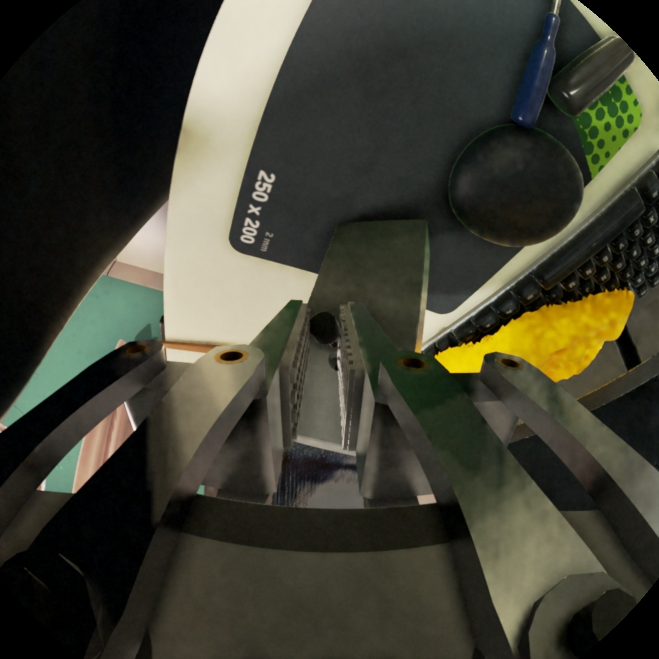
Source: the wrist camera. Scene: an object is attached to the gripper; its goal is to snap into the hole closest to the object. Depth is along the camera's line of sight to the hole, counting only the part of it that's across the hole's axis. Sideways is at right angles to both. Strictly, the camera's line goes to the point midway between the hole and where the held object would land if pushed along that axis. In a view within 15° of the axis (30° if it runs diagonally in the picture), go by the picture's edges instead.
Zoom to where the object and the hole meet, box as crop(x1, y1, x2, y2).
crop(290, 290, 390, 390)
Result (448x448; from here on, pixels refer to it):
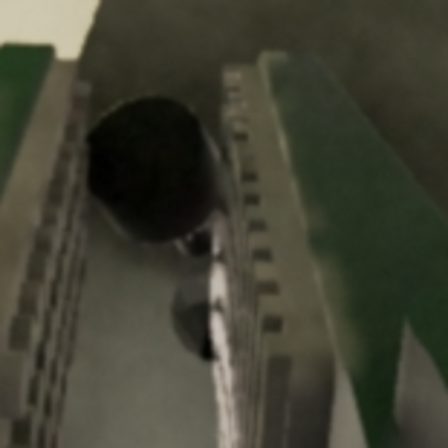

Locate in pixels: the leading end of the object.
(199, 244)

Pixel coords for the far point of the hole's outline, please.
(204, 257)

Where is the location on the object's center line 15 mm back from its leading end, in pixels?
(142, 153)

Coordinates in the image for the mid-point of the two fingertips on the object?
(152, 193)

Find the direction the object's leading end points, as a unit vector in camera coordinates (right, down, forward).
[0.32, 0.54, 0.78]

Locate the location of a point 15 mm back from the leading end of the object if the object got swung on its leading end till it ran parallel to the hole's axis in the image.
(146, 154)

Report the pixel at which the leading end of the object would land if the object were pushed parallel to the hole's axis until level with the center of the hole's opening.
(211, 265)

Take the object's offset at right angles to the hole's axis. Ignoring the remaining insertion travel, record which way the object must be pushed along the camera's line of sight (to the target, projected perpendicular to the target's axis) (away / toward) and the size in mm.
Toward, 5 mm

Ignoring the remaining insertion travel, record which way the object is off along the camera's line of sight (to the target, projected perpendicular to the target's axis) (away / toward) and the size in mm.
Away, 5 mm
